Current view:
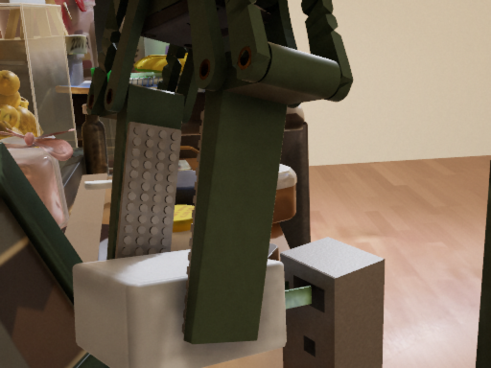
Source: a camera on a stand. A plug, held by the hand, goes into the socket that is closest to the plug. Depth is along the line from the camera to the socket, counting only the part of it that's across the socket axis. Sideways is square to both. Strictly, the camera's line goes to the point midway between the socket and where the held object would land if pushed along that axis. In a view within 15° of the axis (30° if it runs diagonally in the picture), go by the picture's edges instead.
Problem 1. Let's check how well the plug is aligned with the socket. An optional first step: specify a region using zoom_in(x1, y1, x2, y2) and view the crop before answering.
zoom_in(260, 250, 360, 350)
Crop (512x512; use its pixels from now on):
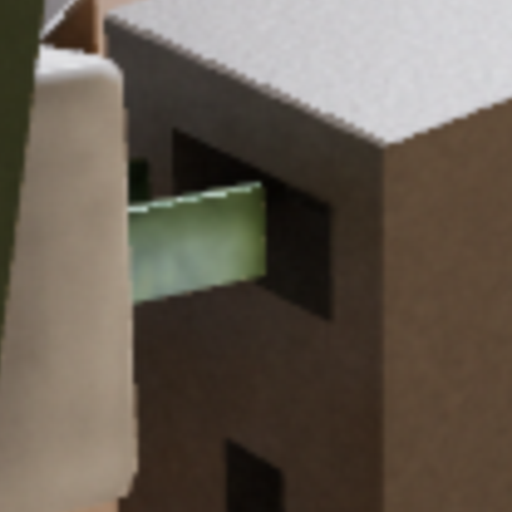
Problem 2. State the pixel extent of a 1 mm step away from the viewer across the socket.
8.2
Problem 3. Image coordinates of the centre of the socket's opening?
(250, 223)
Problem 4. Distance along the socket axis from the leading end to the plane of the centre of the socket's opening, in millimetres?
4.3 mm
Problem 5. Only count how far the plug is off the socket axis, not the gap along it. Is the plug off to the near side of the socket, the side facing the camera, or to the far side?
near
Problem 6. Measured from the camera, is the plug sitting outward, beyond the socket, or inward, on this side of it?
Inward
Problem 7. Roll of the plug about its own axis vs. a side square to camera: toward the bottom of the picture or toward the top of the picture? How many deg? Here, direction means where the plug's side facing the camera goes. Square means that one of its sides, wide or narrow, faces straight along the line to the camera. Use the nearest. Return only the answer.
15° down
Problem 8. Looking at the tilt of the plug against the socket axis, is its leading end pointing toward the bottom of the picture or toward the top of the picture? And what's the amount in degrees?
8° down
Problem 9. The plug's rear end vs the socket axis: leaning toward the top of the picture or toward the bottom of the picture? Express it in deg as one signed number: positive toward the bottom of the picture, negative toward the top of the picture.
-8
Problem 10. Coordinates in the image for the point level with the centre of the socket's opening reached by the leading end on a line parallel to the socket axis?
(247, 197)
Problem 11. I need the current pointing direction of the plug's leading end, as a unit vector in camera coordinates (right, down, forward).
[0.83, -0.05, 0.56]
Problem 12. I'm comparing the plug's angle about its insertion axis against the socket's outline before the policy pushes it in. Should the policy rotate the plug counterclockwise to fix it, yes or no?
No.
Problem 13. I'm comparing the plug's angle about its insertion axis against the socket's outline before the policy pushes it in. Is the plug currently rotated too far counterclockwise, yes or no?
Yes.
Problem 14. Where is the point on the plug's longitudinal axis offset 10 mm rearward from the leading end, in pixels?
(89, 236)
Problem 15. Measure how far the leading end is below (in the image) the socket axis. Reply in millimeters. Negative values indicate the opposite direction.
-1.8
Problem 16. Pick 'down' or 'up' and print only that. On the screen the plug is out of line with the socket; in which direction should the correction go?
down
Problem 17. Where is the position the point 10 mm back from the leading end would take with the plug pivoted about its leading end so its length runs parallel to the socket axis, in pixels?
(91, 257)
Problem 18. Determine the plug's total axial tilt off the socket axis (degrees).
8
